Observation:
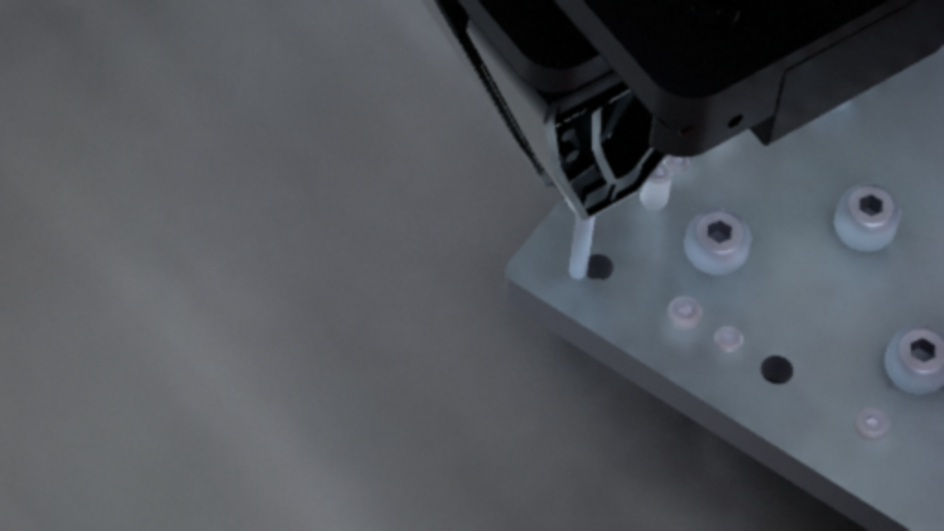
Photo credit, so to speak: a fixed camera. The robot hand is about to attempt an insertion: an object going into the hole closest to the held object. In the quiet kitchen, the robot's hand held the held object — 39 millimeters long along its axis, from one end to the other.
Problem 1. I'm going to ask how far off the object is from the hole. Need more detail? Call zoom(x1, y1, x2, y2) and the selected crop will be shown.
zoom(460, 180, 650, 370)
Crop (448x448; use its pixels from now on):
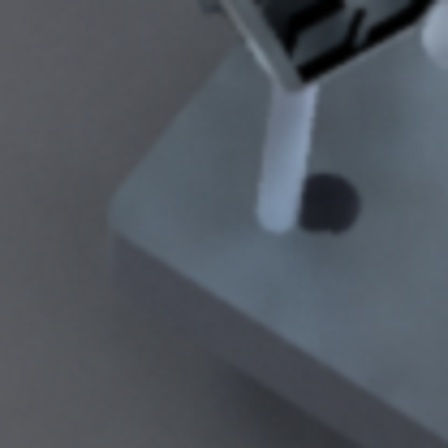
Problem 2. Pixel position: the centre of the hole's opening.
[324, 204]
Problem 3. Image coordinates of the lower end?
[277, 217]
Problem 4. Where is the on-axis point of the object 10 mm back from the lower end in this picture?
[286, 151]
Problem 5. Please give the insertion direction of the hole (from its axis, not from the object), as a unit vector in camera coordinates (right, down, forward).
[-0.01, 0.53, 0.85]
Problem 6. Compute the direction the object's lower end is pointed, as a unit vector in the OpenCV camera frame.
[-0.03, 0.52, 0.85]
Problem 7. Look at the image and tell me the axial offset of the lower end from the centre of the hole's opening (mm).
2.3
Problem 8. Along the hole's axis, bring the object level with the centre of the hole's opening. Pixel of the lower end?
[275, 232]
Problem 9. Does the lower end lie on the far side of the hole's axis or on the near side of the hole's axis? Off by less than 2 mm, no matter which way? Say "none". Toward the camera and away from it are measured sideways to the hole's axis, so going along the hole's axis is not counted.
near side
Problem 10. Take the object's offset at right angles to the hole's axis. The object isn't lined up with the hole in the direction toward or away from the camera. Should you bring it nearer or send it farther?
Farther
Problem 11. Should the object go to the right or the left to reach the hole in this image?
The right
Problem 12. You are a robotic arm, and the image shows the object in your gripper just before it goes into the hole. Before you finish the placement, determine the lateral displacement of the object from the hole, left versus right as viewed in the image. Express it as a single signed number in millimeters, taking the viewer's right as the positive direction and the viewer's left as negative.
-3.7 mm
